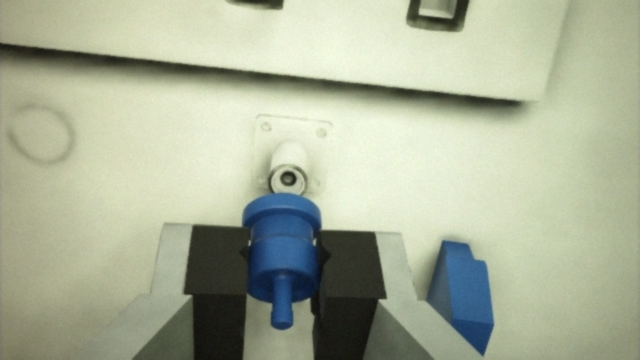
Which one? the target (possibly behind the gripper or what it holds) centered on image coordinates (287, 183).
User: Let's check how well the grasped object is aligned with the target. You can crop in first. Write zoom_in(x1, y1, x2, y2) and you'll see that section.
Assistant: zoom_in(140, 90, 410, 360)
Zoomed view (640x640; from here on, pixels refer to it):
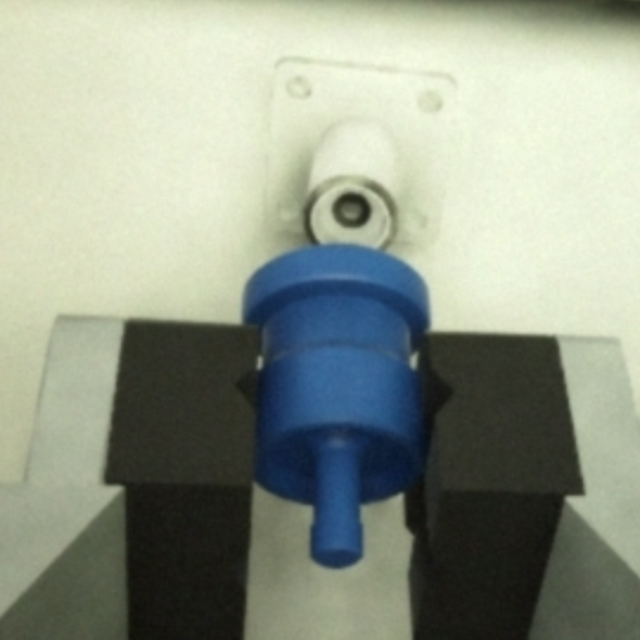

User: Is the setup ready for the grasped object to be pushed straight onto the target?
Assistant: No. Swing the grasped object's rear end 6 degrees to the left and 27 degrees nearer to the camera, pivoting on its leading end. Then slide it straight on.
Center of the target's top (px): (350,221)
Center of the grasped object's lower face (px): (336,295)
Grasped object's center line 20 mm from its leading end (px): (336,527)
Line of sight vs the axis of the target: 25 degrees
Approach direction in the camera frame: [0.00, -0.41, 0.91]
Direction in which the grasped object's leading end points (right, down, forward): [-0.04, -0.79, 0.61]
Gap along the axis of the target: 14.1 mm
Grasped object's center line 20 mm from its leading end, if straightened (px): (319,433)
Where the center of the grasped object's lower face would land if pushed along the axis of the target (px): (345,221)
